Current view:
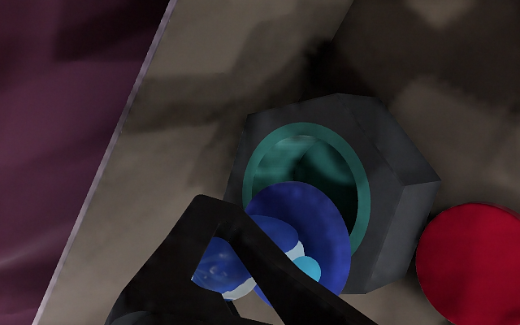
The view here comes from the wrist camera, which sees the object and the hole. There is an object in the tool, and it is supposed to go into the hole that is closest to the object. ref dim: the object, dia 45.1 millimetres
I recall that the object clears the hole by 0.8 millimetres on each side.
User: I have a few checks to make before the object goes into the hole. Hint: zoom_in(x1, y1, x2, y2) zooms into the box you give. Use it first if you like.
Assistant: zoom_in(220, 45, 500, 325)
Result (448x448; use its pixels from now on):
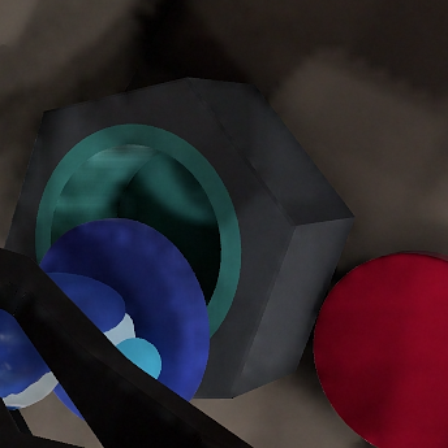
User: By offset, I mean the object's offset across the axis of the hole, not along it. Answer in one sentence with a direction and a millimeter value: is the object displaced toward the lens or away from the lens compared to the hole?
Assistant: It is displaced 3.5 mm toward the lens.
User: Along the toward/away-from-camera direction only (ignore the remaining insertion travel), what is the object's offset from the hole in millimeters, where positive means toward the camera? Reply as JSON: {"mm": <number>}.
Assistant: {"mm": 3.5}
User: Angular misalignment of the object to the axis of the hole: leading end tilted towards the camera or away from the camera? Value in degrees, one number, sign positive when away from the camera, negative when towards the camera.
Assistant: -5
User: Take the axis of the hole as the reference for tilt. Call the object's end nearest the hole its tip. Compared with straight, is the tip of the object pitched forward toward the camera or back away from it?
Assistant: The tip is pitched forward toward the camera.
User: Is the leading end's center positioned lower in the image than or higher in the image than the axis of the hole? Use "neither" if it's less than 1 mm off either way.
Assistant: lower
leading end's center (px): (123, 322)
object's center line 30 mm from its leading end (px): (25, 345)
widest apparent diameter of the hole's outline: 203 px
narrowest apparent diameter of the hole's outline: 169 px
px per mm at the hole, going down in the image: 4.4
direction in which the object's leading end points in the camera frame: [0.67, -0.05, 0.74]
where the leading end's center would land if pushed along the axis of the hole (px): (157, 313)
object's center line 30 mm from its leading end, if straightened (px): (35, 344)
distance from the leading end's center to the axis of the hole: 16.6 mm
